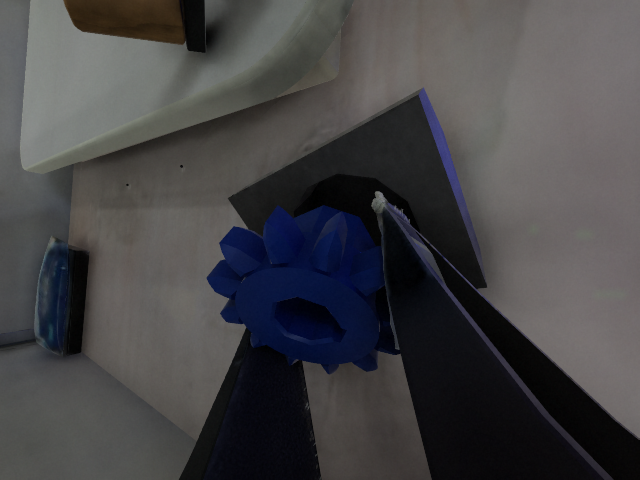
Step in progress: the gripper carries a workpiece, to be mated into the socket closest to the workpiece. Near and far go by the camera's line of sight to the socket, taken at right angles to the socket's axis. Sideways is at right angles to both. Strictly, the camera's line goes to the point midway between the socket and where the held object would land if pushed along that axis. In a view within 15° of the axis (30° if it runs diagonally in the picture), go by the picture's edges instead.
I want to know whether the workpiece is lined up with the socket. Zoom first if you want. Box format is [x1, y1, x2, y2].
[130, 60, 460, 390]
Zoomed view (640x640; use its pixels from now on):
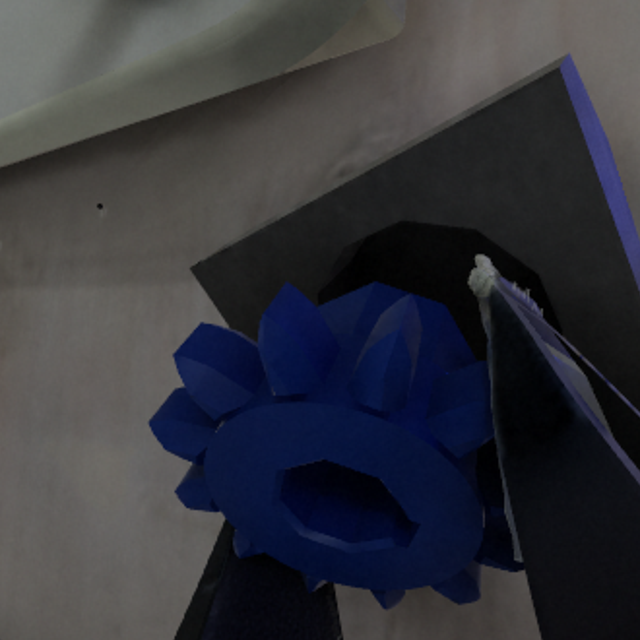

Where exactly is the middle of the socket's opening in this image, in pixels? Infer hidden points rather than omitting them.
(430, 343)

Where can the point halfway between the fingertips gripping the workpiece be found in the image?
(375, 402)

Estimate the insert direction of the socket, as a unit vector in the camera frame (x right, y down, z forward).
[0.36, -0.52, 0.77]

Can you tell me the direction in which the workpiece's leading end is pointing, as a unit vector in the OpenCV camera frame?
[0.23, -0.59, 0.78]

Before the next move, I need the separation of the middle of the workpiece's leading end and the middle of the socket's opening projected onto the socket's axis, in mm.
12.6 mm

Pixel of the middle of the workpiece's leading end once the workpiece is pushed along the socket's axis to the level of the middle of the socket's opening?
(411, 320)

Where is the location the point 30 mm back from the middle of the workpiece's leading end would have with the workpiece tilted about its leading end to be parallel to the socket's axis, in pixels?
(304, 493)

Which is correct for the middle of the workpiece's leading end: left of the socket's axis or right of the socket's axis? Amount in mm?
Left, 5.1 mm

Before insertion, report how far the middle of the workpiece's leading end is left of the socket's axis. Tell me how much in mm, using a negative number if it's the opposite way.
5.1

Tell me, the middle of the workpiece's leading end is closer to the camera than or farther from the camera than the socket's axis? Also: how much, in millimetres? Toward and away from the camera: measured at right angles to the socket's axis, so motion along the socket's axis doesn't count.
Closer, 2.4 mm

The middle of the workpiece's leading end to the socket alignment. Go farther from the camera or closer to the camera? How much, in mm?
Farther, 2.4 mm

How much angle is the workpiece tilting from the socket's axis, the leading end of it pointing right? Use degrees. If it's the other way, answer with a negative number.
-8

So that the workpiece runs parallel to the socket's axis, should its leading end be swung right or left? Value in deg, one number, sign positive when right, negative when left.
8

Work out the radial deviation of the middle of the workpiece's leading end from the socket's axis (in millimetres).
5.6 mm
